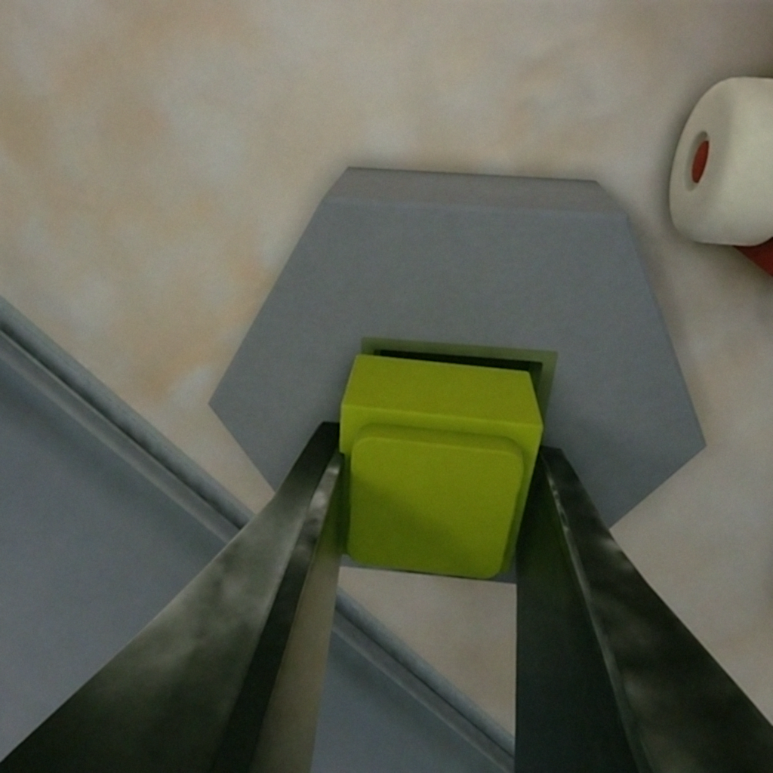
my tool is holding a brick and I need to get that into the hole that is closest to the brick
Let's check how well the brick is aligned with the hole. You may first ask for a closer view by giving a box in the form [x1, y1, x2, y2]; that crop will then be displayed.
[240, 260, 640, 660]
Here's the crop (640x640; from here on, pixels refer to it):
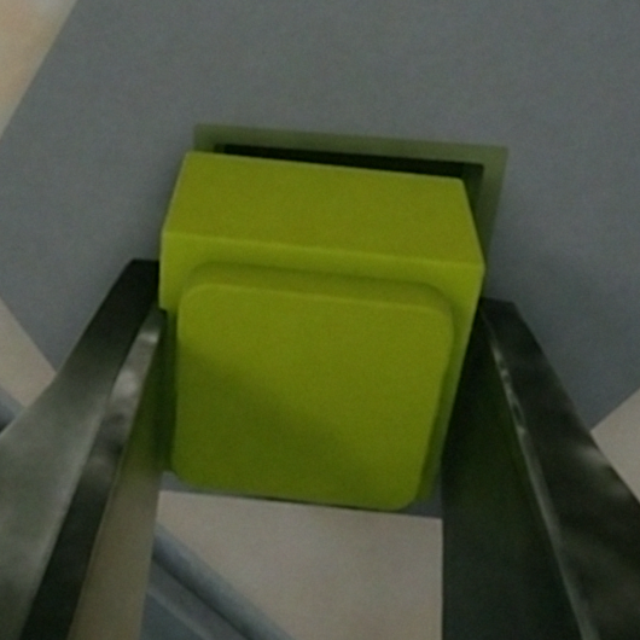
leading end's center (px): (309, 279)
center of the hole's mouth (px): (336, 265)
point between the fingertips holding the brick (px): (299, 374)
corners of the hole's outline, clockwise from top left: (213, 142), (485, 163), (445, 375), (207, 353)
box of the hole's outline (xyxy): [207, 142, 485, 375]
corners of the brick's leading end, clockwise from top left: (186, 149), (463, 177), (418, 395), (175, 367)
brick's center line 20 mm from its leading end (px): (305, 383)
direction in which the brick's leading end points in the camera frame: [0.09, -0.47, 0.88]
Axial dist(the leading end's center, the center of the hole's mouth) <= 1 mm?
no
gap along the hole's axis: 6 mm
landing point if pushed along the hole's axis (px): (310, 253)
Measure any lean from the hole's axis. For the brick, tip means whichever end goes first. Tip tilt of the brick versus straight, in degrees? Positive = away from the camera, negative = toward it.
+1.7°
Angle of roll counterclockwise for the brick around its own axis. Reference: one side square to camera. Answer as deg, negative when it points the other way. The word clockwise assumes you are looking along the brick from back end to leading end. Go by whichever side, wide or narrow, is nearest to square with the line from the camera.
-4.4
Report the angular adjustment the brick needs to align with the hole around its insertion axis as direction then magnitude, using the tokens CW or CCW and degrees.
CCW 1.9
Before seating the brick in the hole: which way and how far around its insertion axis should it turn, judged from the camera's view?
counterclockwise 1.9°
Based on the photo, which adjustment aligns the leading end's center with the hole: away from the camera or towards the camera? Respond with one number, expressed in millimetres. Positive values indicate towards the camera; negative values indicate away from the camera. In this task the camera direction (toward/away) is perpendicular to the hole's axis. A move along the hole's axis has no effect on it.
-2
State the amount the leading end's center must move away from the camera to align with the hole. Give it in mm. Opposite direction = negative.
+2
